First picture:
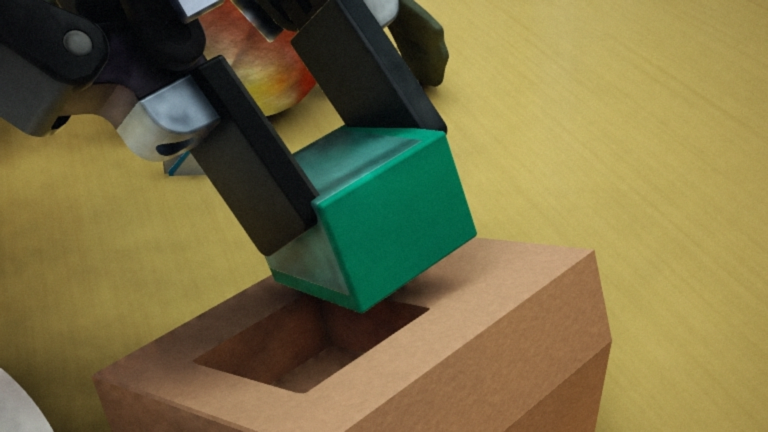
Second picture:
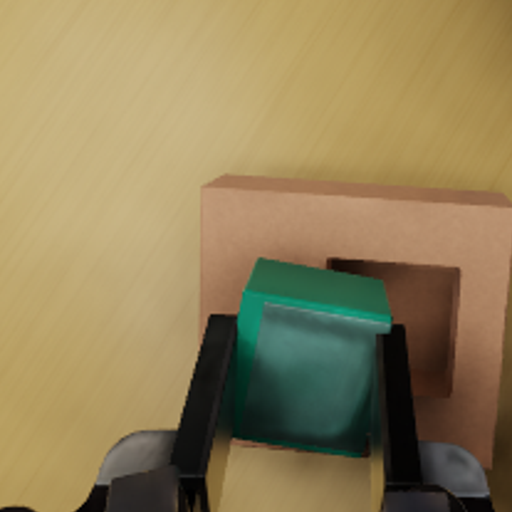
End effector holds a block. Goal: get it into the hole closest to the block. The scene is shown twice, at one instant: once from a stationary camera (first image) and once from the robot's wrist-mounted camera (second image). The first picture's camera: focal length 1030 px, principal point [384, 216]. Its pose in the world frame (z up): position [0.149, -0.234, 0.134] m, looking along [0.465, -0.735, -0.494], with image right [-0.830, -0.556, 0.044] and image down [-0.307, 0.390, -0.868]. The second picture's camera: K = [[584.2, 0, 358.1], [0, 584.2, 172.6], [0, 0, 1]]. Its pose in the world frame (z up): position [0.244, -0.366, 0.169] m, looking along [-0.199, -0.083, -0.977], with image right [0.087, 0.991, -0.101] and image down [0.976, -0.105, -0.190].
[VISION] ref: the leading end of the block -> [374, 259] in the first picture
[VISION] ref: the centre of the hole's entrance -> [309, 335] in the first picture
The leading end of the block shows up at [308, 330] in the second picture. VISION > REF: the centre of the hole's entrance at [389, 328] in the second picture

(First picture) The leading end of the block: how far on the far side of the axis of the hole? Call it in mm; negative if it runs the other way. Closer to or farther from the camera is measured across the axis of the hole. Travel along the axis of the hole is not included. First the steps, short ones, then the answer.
The first picture: leading end at [374, 259], hole at [309, 335]
The second picture: leading end at [308, 330], hole at [389, 328]
Let g be the gap along the axis, d the offset away from the first picture's camera, and s the offset to the right in the first picture
s ≈ 17.7 mm
In the first picture it looks 11.7 mm out along the axis: 0.92 g + 0.39 d - 0.02 s = 11.7
In the second picture it looks -21.2 mm across the axis (right is positive): -0.63 d - 0.78 s = -21.2
Solving: g = 8.1 mm, d = 11.7 mm
Answer: 11.7

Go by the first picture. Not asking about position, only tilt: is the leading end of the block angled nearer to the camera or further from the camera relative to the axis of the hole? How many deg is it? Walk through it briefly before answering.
If it were straight, the block would be seen about 70° from end-on
It's seen about 66° from end-on
Its rear end leans 70 - 66 = 4° nearer to the camera, so its leading end points further from the camera
Answer: Further, 4°

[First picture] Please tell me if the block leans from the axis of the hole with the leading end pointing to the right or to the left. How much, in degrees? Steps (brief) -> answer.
Leading end at [374, 259]
20 mm back along its center line: [344, 179]
If it were straight, that would be at [351, 175]
The difference has a component of 8.2 px to the left
At about 4.68 px/mm, that's 8.2 / 4.68 = 1.8 mm
Its rear end leans asin(1.8 / 20) = 5° that way, so its leading end points to the right
Answer: Right, 5°

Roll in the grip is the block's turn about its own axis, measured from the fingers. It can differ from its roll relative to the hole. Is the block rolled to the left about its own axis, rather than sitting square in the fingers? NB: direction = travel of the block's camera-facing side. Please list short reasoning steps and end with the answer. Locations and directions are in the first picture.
Across its leading end, its midline runs from [315, 298] to [429, 223]
Square in the fingers, that would run from [321, 300] to [422, 222]
So it's rolled about 8° to the left
Answer: Yes

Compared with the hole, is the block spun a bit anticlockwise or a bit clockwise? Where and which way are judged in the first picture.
clockwise

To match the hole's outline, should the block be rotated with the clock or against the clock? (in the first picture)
against
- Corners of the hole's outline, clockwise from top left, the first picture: [189, 361], [315, 287], [432, 308], [302, 395]
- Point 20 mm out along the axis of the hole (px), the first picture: [284, 248]
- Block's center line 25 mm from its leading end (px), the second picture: [304, 377]
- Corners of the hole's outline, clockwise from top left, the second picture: [325, 257], [462, 267], [451, 398], [319, 387]
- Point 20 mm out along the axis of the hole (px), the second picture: [388, 363]
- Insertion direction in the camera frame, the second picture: [0.07, -0.15, 0.99]
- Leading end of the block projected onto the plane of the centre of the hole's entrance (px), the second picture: [312, 318]
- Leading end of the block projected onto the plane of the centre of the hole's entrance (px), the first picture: [382, 292]

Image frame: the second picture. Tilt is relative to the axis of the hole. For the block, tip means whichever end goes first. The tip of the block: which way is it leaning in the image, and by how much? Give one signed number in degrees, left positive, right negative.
6°

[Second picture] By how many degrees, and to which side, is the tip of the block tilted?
6° to the left
